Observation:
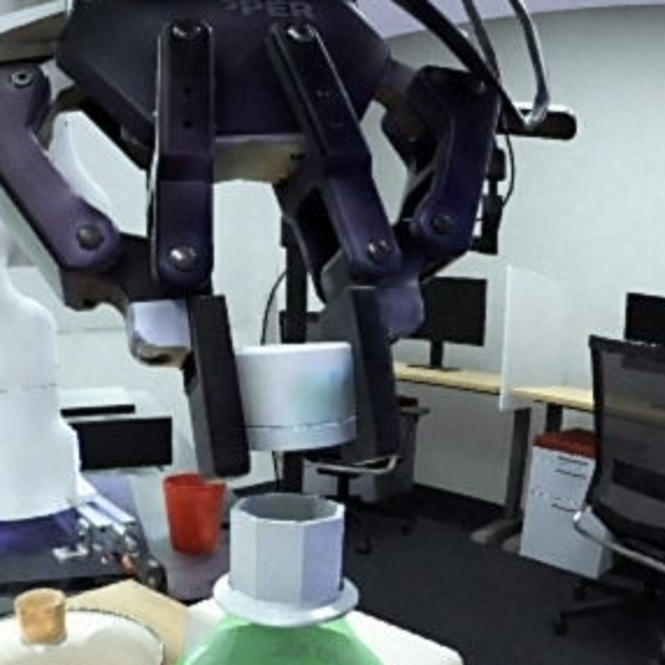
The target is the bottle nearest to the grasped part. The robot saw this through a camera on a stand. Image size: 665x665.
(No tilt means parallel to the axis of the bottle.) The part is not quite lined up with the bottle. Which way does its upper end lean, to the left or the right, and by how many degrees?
To the left, 5.2°
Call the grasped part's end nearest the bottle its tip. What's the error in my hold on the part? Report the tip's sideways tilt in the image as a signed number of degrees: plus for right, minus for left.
5.2°
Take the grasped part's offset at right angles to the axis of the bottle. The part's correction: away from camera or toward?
Toward the camera.
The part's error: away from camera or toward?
Away from the camera.
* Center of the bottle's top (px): (288, 507)
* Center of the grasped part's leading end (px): (289, 439)
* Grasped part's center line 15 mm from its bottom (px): (284, 372)
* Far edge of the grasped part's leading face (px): (289, 429)
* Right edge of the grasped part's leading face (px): (356, 436)
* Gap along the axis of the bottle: 12.3 mm
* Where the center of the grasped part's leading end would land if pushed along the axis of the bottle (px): (287, 492)
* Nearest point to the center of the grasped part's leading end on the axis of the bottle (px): (290, 450)
